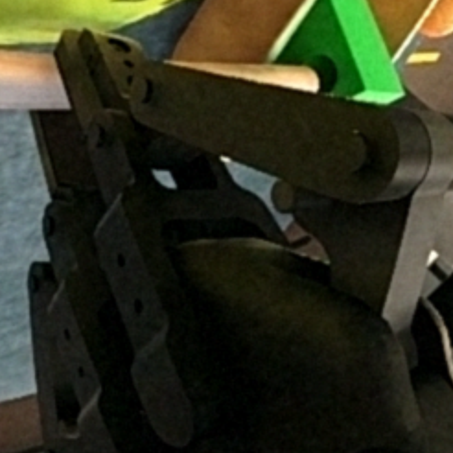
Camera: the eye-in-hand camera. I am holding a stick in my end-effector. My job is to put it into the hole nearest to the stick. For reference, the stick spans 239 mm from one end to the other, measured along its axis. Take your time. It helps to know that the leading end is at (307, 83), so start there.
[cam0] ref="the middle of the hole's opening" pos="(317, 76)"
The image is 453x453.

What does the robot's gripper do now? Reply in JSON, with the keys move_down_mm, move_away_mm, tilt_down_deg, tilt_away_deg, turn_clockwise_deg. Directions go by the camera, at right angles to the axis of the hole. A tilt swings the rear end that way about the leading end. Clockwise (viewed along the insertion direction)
{"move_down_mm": -3.7, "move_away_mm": -1.1, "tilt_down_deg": -5, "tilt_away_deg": 0, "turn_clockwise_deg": 0}
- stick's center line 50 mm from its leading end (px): (237, 84)
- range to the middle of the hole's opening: 24.9 cm
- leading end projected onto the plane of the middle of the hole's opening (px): (314, 83)
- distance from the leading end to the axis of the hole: 4 mm
